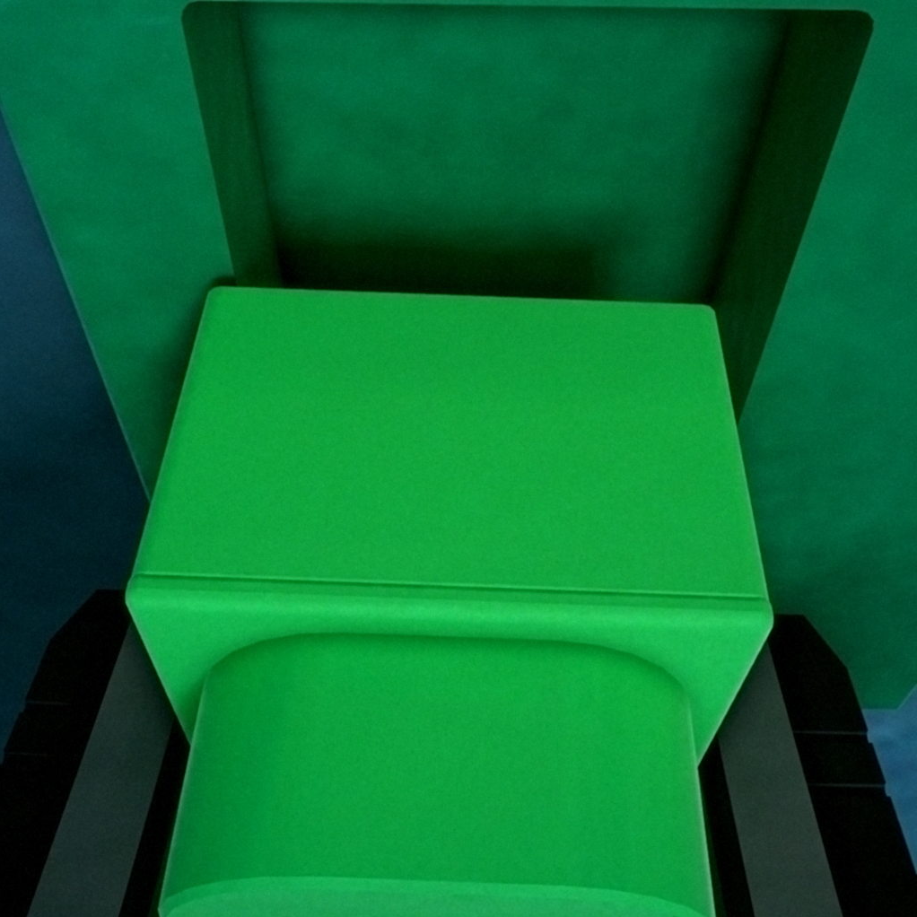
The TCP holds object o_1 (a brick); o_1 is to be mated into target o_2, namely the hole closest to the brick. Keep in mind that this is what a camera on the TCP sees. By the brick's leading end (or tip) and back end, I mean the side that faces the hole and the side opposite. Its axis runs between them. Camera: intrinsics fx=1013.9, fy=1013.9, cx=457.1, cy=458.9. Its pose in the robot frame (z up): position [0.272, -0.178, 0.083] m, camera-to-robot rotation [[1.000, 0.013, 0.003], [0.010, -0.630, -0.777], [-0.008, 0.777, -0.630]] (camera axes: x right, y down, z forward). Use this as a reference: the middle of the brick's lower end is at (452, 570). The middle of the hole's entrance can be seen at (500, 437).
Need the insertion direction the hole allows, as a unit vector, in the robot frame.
[0.00, 0.00, -1.00]
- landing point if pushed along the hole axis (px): (452, 554)
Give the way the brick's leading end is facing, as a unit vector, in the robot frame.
[0.02, 0.01, -1.00]
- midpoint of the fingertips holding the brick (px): (448, 662)
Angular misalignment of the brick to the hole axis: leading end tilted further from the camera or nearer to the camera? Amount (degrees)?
0°
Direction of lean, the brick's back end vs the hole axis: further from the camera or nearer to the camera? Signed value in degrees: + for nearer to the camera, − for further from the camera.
0
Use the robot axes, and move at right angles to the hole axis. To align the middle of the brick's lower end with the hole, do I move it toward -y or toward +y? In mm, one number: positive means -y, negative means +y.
-16
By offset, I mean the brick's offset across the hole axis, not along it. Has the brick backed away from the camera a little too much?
Yes
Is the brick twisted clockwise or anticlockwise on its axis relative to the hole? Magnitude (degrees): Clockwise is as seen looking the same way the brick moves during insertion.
clockwise, 1°
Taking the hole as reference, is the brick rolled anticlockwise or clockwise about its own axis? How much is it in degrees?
clockwise, 1°
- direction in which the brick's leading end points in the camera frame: [0.03, -0.78, 0.63]
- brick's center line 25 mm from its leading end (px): (440, 866)
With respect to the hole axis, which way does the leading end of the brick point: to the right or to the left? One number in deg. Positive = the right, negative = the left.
+1
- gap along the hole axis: 2 mm
